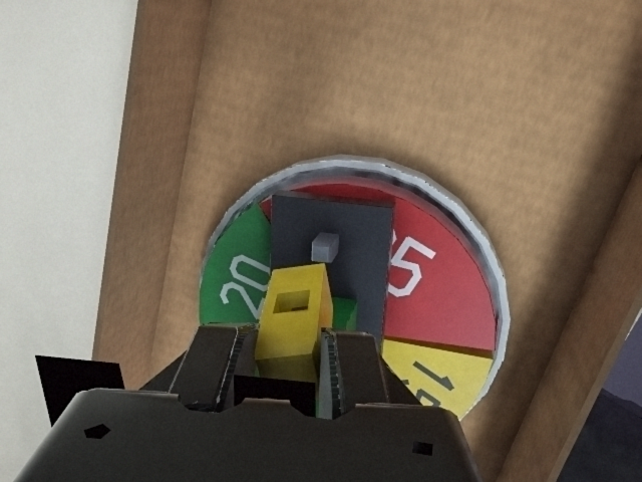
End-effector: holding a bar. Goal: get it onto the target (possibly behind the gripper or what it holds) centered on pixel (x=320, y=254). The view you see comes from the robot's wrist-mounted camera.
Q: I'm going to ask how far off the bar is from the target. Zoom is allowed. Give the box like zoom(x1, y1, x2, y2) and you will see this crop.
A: zoom(240, 230, 380, 370)
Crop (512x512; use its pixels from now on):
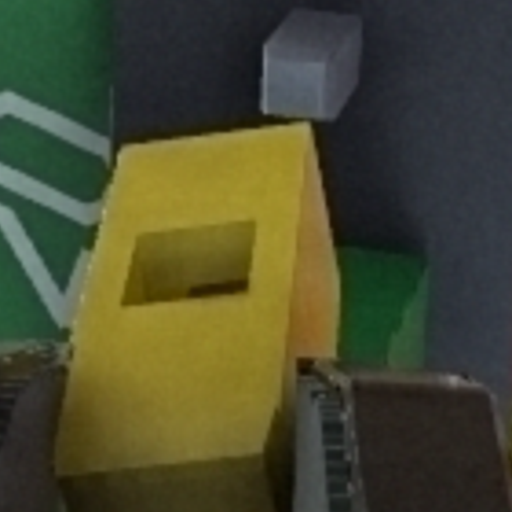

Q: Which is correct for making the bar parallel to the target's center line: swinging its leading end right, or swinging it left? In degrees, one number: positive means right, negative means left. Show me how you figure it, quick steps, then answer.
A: Leading end at (232, 216)
30 mm back along its center line: (193, 459)
If it were straight, that would be at (106, 400)
The difference has a component of 83.3 px right
At about 15.84 px/mm, that's 83.3 / 15.84 = 5.3 mm
Its back end leans asin(5.3 / 30) = 10° that way, so its leading end points left
=> 10

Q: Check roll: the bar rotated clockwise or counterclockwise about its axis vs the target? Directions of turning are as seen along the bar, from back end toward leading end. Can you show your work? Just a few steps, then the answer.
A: Across its leading end, its midline runs from (139, 228) to (326, 205)
Matched to the target, that would run from (137, 211) to (327, 221)
So it's rolled about 11° counterclockwise
=> Counterclockwise

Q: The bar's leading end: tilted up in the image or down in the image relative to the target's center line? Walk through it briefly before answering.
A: Leading end at (232, 216)
30 mm back along its center line: (193, 459)
If it were straight, that would be at (106, 400)
The difference has a component of 54.7 px down in the image
At about 14.86 px/mm, that's 54.7 / 14.86 = 3.7 mm
Its back end leans asin(3.7 / 30) = 7° that way, so its leading end points up in the image
=> Up

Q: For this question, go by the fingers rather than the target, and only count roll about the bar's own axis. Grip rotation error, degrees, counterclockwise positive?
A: +13°

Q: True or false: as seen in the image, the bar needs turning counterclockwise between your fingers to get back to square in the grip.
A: False

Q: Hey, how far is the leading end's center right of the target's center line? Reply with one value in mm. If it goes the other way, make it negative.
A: 1.5

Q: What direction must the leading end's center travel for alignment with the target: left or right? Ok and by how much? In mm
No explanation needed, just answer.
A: Left, 1.5 mm

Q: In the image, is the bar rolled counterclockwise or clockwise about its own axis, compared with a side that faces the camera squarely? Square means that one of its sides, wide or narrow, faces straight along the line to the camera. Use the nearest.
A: Counterclockwise

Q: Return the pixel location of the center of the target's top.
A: (294, 89)

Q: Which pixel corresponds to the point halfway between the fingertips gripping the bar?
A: (183, 388)

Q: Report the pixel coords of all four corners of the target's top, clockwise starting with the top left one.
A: (262, 52), (329, 60), (326, 125), (259, 117)

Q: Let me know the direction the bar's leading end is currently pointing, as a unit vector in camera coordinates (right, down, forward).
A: [0.05, -0.42, 0.91]

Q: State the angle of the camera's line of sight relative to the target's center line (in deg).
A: 23°

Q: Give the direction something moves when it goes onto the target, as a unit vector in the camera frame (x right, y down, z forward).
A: [0.23, -0.30, 0.93]

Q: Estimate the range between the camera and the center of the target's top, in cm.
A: 18.6 cm

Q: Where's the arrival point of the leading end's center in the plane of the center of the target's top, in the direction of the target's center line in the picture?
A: (312, 100)
